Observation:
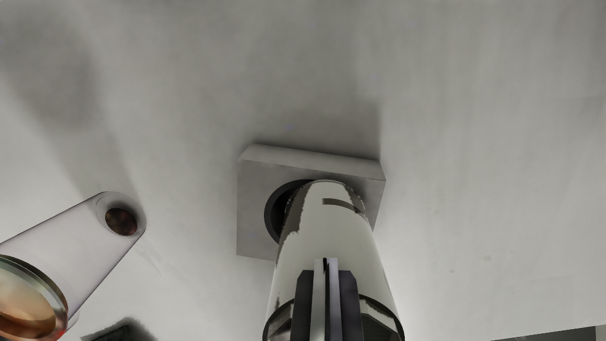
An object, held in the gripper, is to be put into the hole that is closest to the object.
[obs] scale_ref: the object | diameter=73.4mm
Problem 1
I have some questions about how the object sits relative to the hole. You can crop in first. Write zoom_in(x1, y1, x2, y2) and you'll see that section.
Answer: zoom_in(190, 100, 420, 330)
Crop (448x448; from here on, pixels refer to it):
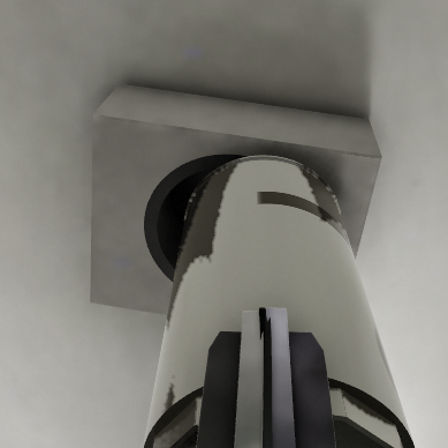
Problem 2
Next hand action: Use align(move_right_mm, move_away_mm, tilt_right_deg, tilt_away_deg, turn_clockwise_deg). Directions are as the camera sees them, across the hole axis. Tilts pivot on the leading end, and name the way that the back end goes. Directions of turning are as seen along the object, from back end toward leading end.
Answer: align(-14.6, 14.4, -4, 2, 0)
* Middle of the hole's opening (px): (230, 234)
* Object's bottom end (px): (262, 226)
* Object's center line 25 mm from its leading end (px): (264, 258)
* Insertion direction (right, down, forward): [0.11, -0.40, 0.91]
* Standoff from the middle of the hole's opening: 11.5 mm
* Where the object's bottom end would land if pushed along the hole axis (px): (263, 213)
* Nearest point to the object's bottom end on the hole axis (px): (228, 247)
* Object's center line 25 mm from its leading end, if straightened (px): (259, 258)
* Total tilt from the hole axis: 4 degrees
